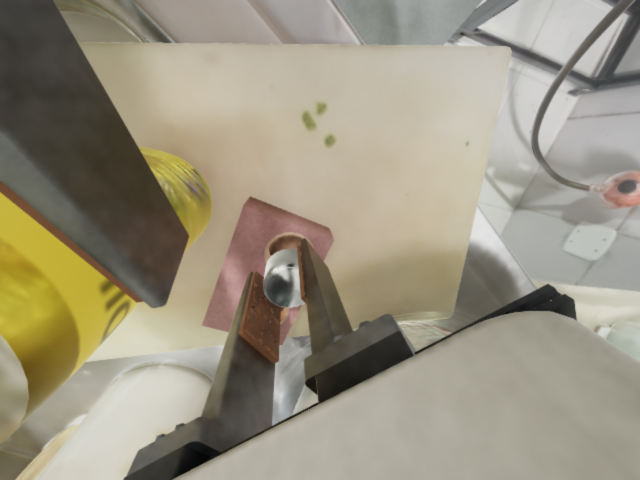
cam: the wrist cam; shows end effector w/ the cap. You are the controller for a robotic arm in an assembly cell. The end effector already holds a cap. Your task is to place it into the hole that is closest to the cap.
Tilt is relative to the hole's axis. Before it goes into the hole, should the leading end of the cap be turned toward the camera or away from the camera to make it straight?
away
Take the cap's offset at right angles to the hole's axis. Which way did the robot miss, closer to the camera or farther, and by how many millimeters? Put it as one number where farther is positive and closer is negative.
+2 mm
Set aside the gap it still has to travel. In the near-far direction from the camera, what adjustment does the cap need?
Move it nearer the camera.
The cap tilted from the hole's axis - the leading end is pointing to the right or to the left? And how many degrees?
Left, 1°
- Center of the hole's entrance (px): (290, 255)
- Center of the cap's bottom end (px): (289, 269)
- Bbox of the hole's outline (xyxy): [267, 234, 312, 275]
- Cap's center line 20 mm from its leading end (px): (289, 289)
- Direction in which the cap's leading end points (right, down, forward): [-0.12, -0.43, 0.89]
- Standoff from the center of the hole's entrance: 16 mm
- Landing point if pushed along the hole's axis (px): (289, 258)
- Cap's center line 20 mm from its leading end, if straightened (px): (289, 287)
